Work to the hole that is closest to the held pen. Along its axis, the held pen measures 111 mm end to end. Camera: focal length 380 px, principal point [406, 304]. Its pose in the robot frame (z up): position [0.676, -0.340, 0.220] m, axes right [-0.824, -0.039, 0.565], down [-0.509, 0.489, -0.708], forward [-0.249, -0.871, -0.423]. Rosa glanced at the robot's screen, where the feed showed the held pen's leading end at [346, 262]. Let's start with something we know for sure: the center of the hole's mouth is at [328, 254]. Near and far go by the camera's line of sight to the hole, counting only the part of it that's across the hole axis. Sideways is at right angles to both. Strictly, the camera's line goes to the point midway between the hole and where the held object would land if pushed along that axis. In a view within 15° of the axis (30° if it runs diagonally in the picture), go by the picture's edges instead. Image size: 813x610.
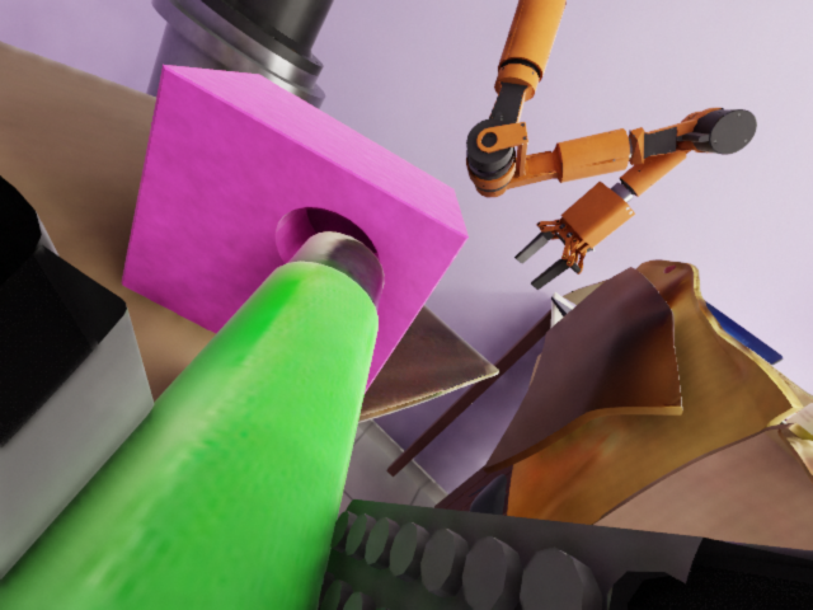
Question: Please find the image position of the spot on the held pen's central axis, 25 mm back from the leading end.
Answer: [318, 318]
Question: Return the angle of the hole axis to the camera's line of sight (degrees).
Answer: 26
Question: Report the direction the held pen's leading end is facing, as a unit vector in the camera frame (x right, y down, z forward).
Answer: [0.05, -0.47, 0.88]
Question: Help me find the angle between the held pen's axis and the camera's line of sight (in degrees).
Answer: 25
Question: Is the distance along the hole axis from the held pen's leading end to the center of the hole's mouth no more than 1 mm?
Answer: yes
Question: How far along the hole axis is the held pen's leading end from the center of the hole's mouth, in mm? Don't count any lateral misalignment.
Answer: 1 mm
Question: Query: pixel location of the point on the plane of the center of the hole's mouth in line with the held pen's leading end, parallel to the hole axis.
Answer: [346, 261]
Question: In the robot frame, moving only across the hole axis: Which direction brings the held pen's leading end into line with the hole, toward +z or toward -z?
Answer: -z
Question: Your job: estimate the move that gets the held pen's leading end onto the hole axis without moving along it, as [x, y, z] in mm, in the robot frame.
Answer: [4.2, 0.0, -0.9]
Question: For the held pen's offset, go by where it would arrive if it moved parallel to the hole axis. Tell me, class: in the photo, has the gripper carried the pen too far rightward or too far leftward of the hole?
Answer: It has carried it too far rightward.
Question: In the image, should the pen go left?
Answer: Yes
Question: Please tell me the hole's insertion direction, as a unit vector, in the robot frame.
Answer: [0.00, -1.00, 0.00]
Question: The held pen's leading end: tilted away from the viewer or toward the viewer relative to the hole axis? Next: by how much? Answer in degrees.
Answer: 1 deg away
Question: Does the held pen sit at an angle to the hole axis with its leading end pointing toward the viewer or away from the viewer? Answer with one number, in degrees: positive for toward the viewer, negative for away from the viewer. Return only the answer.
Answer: -1
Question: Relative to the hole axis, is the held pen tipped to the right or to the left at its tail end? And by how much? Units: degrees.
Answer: 1 deg left
